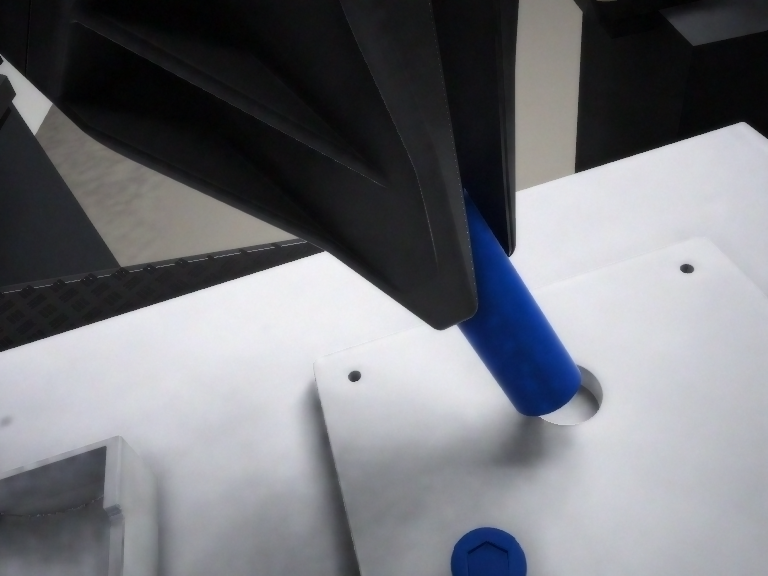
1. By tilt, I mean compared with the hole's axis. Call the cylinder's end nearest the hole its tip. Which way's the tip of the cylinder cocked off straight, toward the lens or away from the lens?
Toward

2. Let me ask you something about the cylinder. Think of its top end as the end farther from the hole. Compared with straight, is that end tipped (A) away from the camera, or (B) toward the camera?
A

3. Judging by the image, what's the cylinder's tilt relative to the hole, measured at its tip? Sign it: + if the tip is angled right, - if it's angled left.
28°

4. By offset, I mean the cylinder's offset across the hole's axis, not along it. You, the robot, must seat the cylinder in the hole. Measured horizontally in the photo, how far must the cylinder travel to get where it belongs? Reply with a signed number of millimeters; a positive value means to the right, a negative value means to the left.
+3 mm

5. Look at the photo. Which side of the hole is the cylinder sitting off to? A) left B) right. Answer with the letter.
A

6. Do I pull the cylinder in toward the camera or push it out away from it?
Push it out away from the camera, 6 mm.
